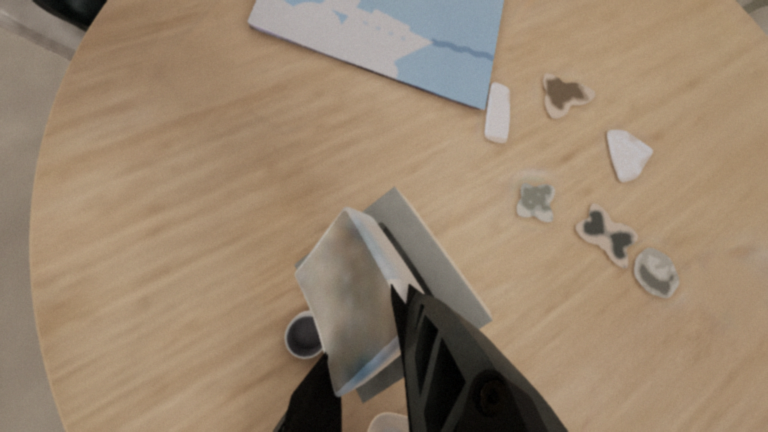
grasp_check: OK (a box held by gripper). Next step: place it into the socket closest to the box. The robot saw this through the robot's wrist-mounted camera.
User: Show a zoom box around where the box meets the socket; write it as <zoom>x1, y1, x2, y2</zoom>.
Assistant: <zoom>190, 110, 490, 410</zoom>
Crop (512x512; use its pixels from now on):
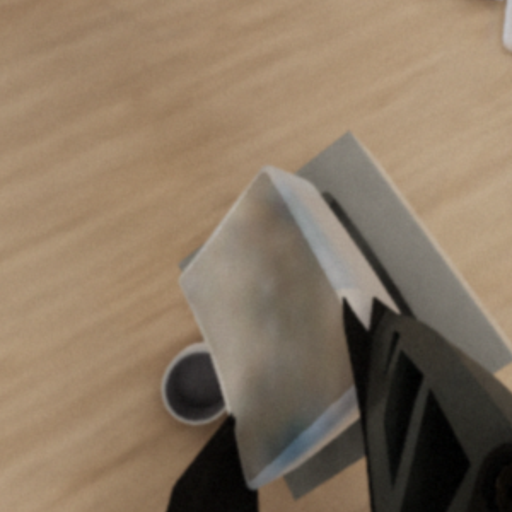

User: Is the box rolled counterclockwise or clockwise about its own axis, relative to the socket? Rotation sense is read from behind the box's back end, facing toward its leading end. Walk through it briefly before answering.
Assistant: Across its leading end, its midline runs from (262, 231) to (361, 417)
Matched to the socket, that would run from (265, 228) to (356, 420)
So it's rolled about 3° counterclockwise
=> Counterclockwise

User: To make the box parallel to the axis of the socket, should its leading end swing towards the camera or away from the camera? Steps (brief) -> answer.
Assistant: If it were straight, the box would be seen about 22° from end-on
It's seen about 37° from end-on
Its back end leans 37 - 22 = 15° away from the camera, so its leading end points towards the camera
=> Away

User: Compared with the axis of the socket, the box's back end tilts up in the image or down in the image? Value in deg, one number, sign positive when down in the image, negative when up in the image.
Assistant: -5

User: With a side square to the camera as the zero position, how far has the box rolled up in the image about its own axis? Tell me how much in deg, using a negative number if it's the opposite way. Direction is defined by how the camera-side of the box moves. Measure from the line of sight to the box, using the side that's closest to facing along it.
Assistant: +34

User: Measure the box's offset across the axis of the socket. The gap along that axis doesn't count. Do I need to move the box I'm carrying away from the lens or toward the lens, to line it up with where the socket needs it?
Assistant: I need to move it away from the lens.

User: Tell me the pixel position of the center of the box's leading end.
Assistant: (305, 313)

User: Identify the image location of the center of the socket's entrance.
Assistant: (318, 308)

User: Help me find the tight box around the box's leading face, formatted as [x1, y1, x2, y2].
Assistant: [215, 177, 435, 467]

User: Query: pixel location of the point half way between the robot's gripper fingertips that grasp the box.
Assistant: (303, 344)

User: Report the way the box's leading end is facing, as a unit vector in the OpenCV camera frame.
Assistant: [0.57, 0.21, 0.80]

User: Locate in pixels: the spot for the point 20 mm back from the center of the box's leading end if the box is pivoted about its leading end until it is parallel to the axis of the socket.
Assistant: (275, 318)
